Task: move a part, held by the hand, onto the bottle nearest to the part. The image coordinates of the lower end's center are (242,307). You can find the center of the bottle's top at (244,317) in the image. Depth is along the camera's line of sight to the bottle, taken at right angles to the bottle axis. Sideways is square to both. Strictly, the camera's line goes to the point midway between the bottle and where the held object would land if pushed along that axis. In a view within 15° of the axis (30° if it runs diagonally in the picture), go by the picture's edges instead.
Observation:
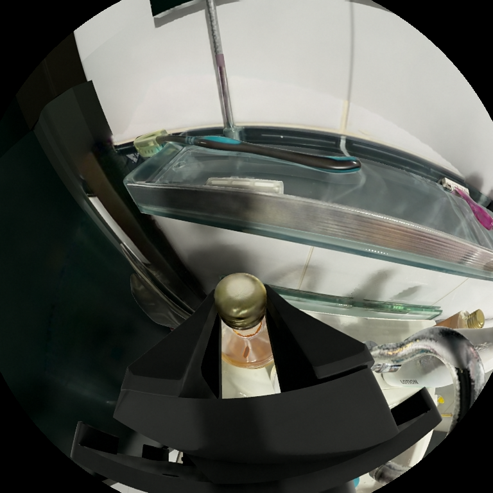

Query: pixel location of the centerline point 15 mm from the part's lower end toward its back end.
(241,297)

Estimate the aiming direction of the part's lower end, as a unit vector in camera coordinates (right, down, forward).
[0.01, 0.64, 0.77]

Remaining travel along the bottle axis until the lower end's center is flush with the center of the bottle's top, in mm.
Unclear from this far: about 26 to 42 mm. A closer look would help.

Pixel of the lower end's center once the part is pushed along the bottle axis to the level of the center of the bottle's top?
(247,320)

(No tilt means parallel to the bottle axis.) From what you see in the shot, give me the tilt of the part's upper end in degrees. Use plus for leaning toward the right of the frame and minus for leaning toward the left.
6°

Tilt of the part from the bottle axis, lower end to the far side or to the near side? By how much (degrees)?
Near side, 1°
